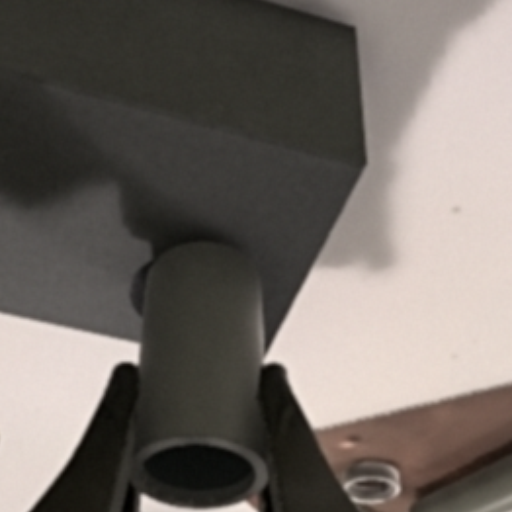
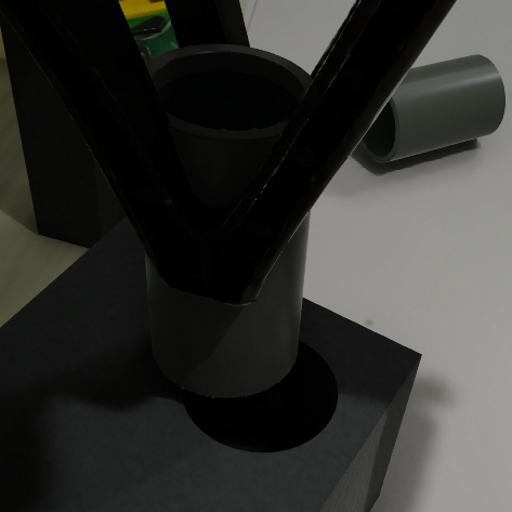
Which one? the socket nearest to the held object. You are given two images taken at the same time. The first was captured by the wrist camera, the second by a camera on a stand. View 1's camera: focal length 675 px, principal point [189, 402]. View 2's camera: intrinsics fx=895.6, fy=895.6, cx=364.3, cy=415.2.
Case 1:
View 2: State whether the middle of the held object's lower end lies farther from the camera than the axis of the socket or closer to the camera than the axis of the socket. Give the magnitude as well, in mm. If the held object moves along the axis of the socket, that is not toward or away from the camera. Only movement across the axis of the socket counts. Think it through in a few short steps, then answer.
View 2: leading end at [225, 346], socket at [260, 388]
View 1: leading end at [203, 286], socket at [186, 298]
Let g be the gap along the axis, d the offset away from view 2's camera, and s the offset to the right in view 2
s ≈ -6.7 mm
In view 2 it looks 7.0 mm out along the axis: 0.63 g + 0.78 d + 0.03 s = 7.0
In view 1 it looks -3.3 mm out along the axis: 0.73 g - 0.25 d + 0.64 s = -3.3
Solving: g = 3.5 mm, d = 6.4 mm
Final answer: 6.4 mm farther
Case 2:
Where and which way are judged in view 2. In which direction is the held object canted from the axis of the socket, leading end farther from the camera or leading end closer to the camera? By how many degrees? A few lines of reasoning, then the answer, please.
If it were straight, the held object would be seen about 41° from end-on
It's seen about 46° from end-on
Its tail end leans 46 - 41 = 5° farther from the camera, so its leading end points closer to the camera
Final answer: 5 degrees closer
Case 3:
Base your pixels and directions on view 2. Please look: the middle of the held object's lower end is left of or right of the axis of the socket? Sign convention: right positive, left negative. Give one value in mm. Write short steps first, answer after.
Leading end at [225, 346], socket at [260, 388]
Gap along the axis ≈ 3.5 mm
Pushed straight in, it lands at [225, 359]
Its miss has a component of 37.2 px left
Scale that way ≈ 5.54 px/mm
Offset = 37.2 / 5.54 = 6.7 mm
Final answer: -6.7
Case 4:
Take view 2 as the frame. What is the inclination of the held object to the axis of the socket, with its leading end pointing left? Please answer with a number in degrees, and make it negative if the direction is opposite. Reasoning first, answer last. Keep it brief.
Leading end at [225, 346]
50 mm back along its center line: [228, 89]
If it were straight, that would be at [235, 105]
The difference has a component of 8.4 px left
At about 7.35 px/mm, that's 8.4 / 7.35 = 1.1 mm
Its tail end leans asin(1.1 / 50) = 1° that way, so its leading end points right
Final answer: -1
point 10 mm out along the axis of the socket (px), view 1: [182, 329]
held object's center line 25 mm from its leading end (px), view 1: [200, 370]
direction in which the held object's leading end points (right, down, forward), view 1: [0.03, -0.80, 0.60]
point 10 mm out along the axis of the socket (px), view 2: [263, 352]
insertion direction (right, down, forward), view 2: [-0.15, 0.60, 0.79]
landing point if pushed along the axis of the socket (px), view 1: [204, 274]
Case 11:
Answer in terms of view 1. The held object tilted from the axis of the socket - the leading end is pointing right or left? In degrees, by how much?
3 degrees left
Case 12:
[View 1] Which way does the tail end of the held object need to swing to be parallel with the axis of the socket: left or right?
left
